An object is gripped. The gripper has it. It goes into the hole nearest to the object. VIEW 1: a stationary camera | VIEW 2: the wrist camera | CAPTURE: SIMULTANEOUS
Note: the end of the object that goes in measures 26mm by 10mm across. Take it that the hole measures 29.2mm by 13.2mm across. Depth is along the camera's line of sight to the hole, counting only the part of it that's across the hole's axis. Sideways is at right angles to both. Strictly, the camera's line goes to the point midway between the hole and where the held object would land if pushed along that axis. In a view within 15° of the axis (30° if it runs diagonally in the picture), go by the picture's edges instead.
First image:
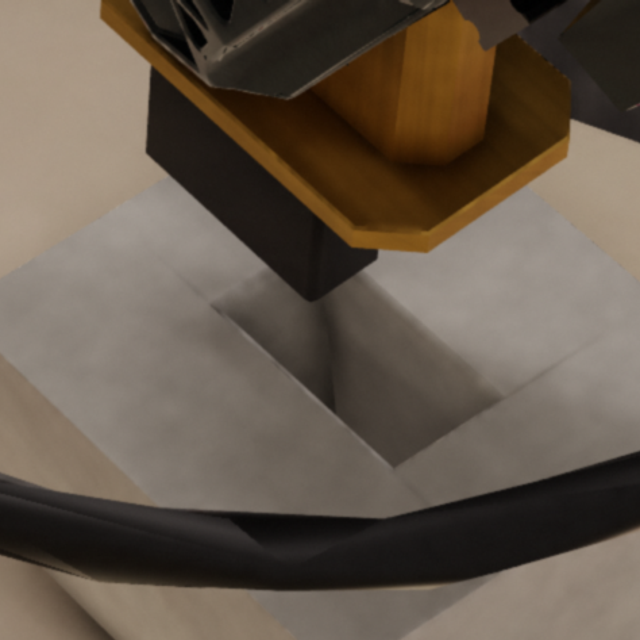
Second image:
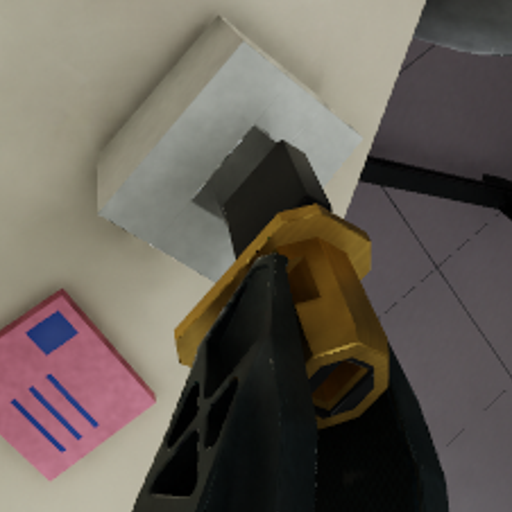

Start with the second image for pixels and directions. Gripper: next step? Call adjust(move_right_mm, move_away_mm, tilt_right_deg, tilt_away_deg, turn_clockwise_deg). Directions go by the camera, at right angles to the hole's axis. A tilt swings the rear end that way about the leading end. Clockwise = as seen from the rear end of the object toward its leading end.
adjust(-5.4, 7.1, 7, -6, 4)

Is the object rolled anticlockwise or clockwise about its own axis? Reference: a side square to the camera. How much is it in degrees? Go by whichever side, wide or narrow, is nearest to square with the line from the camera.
Anticlockwise, 34°

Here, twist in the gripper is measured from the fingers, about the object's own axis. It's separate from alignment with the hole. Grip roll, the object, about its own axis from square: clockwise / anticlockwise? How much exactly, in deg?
Anticlockwise, 1°
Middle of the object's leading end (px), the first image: (260, 206)
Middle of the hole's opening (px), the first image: (354, 349)
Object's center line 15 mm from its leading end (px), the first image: (268, 112)
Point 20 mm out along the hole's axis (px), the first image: (341, 216)
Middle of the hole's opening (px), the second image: (239, 173)
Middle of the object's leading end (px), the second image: (263, 178)
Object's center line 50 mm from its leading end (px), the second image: (324, 351)
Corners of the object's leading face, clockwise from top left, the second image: (280, 136), (306, 152), (247, 219), (220, 205)
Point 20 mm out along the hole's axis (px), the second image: (258, 210)
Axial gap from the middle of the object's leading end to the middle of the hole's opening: 18.7 mm
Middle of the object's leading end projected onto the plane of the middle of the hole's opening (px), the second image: (245, 147)
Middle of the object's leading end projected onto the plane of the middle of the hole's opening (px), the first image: (274, 329)

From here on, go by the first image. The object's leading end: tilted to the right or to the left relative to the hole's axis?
Left

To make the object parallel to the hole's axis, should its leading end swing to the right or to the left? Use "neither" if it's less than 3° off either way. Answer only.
Right
